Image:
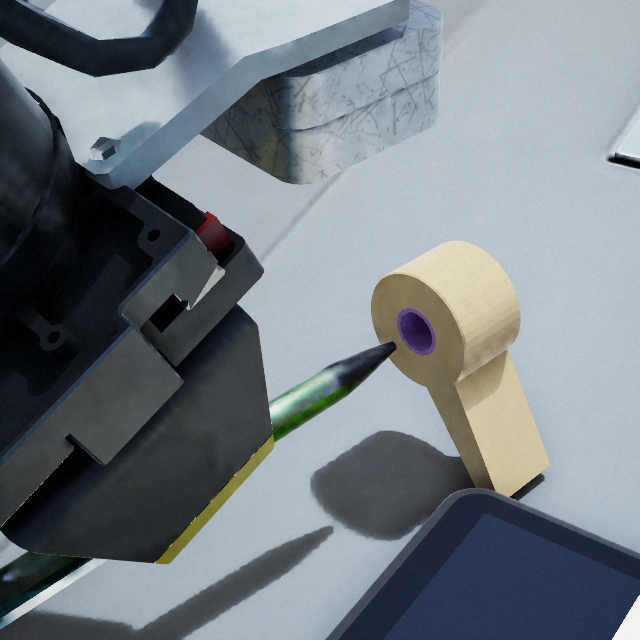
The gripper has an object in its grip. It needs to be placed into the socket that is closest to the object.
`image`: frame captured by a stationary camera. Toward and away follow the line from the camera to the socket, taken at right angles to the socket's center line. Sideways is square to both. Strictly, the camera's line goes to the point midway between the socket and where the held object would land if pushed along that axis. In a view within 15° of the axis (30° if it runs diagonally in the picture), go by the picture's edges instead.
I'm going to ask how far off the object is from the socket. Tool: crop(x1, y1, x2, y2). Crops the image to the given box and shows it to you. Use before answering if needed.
crop(270, 230, 470, 430)
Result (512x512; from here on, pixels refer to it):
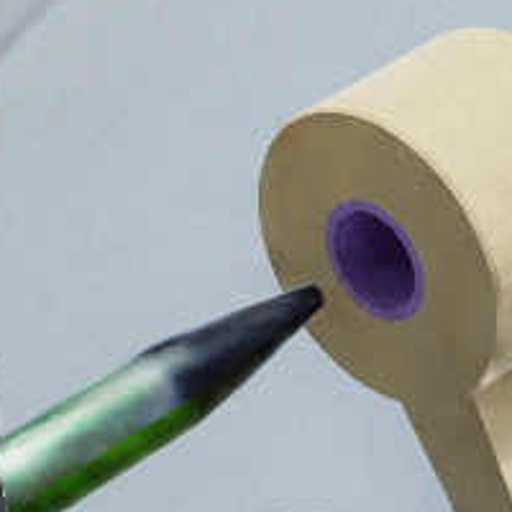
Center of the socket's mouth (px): [373, 261]
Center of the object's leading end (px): [322, 291]
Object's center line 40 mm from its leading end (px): [27, 478]
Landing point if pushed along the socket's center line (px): [386, 252]
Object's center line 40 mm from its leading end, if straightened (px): [39, 463]
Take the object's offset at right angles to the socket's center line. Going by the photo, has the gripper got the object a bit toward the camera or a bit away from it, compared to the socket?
A bit toward the camera, 3 mm.
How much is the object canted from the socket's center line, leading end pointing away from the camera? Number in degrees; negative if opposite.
-6
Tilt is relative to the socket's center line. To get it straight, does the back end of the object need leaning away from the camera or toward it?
Toward the camera
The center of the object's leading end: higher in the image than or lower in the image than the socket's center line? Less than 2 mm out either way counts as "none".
none
